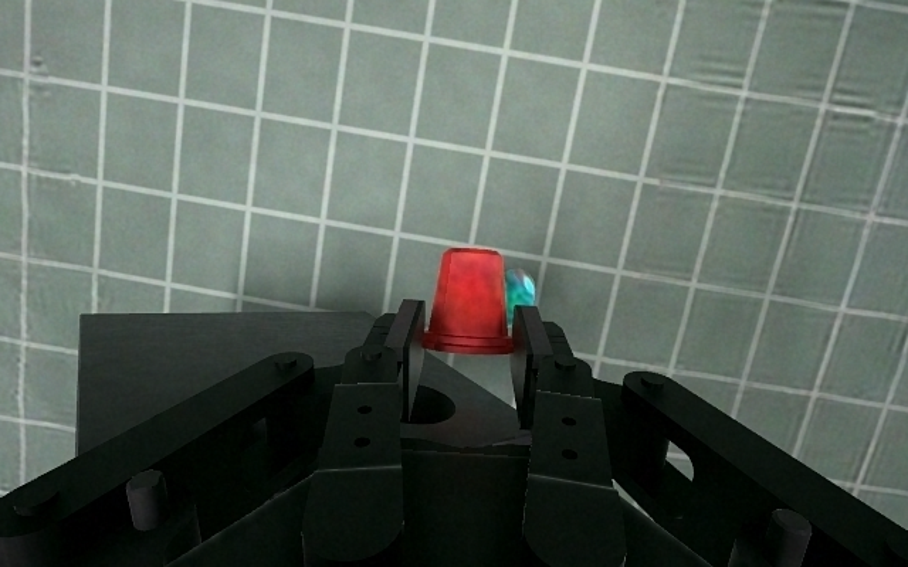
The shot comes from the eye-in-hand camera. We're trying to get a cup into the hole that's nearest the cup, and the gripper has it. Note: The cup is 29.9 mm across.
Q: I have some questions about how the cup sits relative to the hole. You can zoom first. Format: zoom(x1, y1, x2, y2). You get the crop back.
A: zoom(290, 230, 620, 560)
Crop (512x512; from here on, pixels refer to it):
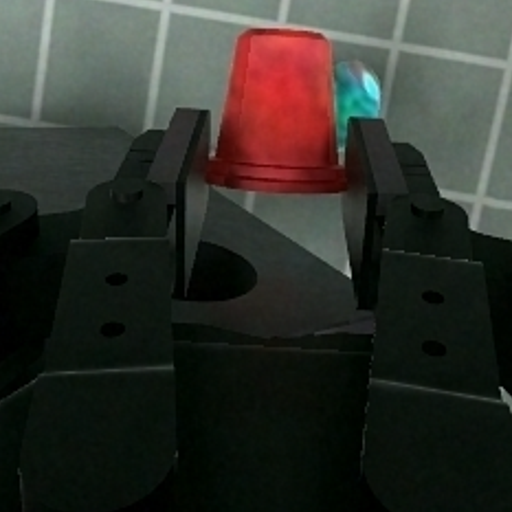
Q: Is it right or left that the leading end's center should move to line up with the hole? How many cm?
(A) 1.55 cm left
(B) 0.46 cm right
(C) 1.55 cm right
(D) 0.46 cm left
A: A
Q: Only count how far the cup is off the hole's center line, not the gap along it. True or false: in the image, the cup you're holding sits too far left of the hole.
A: False
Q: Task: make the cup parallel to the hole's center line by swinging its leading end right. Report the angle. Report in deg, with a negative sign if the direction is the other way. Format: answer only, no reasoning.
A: -6.3
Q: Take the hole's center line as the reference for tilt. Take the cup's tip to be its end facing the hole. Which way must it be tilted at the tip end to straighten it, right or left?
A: left
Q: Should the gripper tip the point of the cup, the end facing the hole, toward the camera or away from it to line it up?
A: Away from it
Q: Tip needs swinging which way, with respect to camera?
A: Away from the camera.
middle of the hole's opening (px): (185, 266)
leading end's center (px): (275, 184)
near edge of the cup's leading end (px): (275, 193)
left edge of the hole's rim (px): (114, 254)
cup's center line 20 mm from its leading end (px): (280, 87)
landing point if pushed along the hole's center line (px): (258, 279)
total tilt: 13.0°
